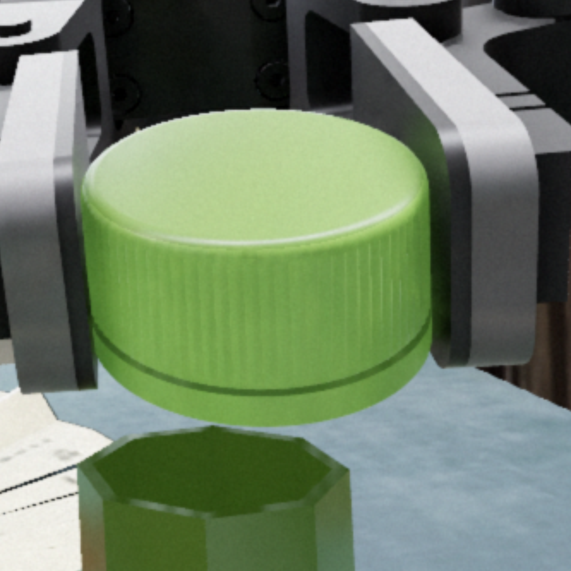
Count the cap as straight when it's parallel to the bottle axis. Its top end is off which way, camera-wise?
Toward the camera.

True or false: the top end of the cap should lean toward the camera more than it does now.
False

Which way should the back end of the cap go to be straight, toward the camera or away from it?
Away from the camera, by 20°.

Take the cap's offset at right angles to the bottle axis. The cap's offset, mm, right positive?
4.9 mm

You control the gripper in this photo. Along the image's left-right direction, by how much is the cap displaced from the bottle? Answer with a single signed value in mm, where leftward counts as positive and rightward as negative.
-4.9 mm

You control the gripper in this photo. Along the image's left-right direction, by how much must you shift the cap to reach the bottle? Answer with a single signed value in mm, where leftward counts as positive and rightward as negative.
+4.9 mm
